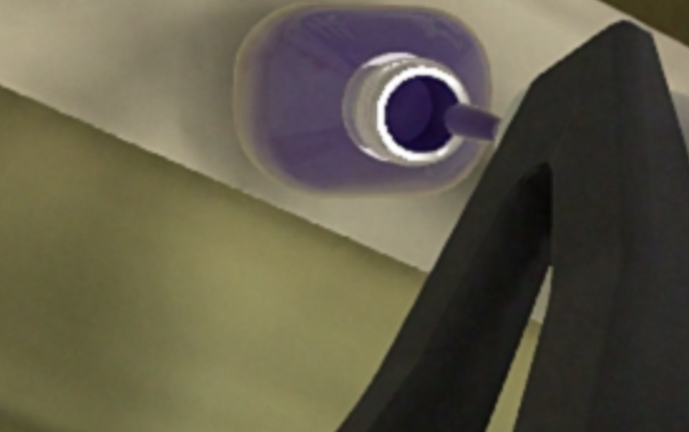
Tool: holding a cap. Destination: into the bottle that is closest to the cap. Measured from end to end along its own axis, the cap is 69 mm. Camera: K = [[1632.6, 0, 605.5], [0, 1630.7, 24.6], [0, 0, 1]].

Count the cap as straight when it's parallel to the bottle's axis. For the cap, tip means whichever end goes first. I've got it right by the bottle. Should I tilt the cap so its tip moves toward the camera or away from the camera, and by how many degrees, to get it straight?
Tip away from the camera, 9°
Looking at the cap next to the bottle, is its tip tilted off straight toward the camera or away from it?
Its tip is tilted off toward the camera.
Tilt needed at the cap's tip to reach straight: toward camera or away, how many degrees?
Away, 9°
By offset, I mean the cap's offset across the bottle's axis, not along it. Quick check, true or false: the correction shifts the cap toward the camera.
True
